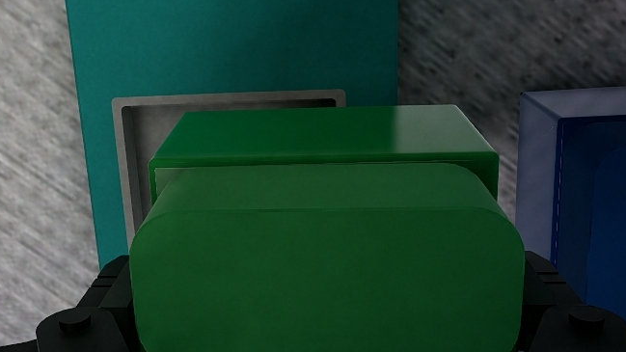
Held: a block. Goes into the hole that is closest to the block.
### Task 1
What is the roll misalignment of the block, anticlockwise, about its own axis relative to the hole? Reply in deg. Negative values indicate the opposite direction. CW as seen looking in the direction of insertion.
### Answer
-0.5
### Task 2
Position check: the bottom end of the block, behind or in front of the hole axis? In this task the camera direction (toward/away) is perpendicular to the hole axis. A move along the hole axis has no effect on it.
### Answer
In front
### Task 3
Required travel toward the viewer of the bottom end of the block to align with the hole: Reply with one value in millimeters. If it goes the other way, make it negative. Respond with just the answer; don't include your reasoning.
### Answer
-13
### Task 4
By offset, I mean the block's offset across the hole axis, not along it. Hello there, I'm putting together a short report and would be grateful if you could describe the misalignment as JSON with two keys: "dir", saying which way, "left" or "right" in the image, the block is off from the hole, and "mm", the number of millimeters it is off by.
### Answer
{"dir": "right", "mm": 25}
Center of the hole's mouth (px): (234, 203)
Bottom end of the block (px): (321, 235)
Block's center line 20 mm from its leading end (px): (322, 273)
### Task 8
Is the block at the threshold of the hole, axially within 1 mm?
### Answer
No
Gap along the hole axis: 44 mm
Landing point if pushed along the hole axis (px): (319, 177)
